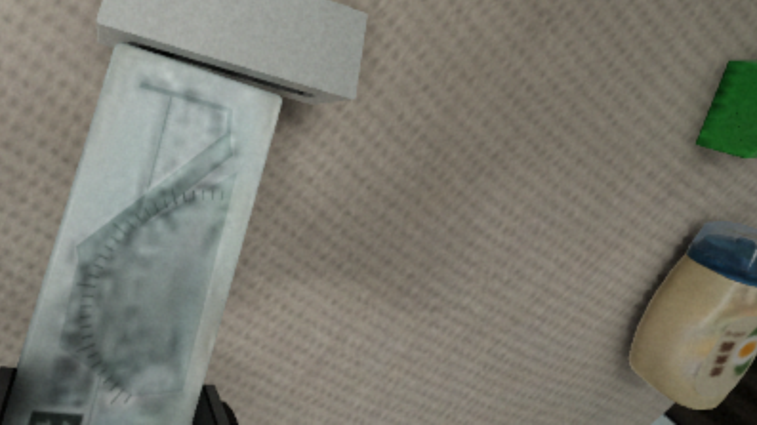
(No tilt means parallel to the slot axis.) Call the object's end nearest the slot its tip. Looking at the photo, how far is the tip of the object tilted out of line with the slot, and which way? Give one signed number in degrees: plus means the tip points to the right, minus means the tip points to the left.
3.9°
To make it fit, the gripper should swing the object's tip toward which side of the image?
Left
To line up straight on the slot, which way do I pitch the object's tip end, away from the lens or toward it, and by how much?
Away from the lens, 6.6°
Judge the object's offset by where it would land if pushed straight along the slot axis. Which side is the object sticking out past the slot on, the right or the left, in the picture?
left
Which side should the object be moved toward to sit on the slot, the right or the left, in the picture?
right
